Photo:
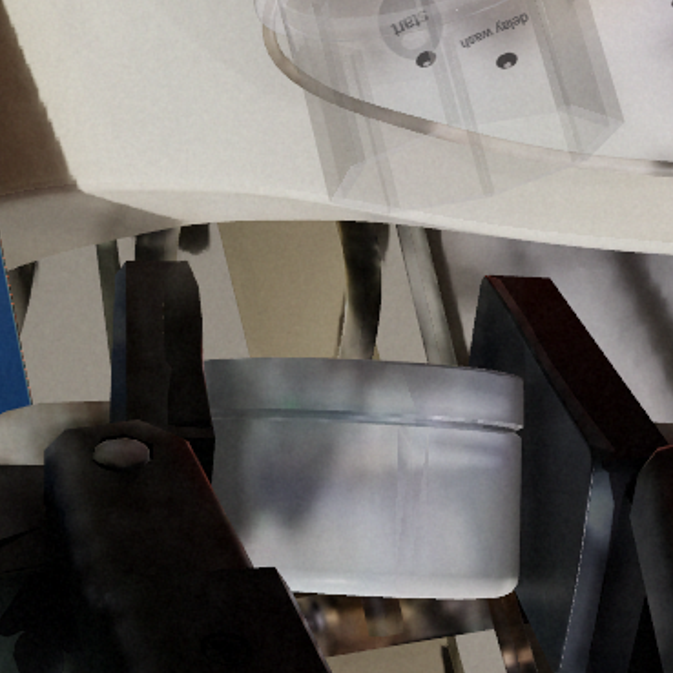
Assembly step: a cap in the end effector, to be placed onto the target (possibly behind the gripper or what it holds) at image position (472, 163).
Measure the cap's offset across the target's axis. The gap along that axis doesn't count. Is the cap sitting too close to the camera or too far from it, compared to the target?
Too far

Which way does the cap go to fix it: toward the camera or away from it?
Toward the camera, 6 mm.

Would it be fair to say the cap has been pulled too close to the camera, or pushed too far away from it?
pushed

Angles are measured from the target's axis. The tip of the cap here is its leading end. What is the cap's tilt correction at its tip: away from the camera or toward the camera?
The tip needs 4° away from the camera.

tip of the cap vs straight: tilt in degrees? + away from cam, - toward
-4°

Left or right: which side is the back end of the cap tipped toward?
Left

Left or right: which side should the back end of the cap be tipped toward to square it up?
Right

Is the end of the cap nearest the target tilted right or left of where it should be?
right

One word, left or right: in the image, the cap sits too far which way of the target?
left

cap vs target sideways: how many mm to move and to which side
15 mm, right

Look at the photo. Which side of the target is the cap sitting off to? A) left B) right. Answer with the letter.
A
